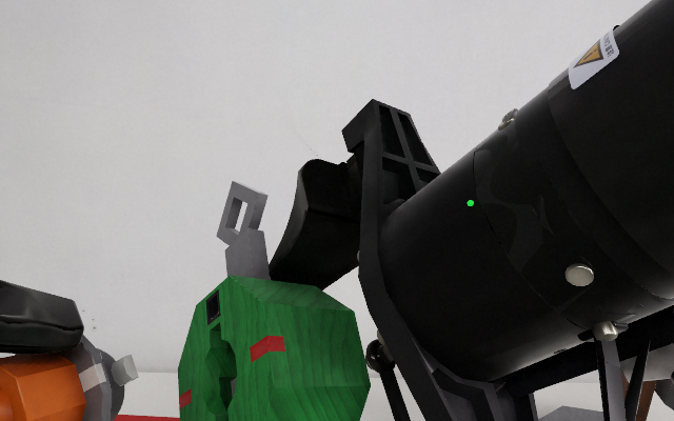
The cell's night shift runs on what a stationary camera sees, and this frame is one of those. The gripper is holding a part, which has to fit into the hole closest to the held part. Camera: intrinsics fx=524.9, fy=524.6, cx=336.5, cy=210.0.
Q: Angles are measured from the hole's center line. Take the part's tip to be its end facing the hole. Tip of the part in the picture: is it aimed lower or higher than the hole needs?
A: higher
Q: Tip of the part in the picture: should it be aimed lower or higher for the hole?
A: lower
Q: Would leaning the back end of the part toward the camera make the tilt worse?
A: Yes
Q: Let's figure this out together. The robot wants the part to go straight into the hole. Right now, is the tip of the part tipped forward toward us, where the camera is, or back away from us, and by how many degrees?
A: Back away from us, 23.5 degrees.
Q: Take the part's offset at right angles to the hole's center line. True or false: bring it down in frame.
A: False
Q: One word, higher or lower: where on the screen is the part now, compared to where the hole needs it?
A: lower
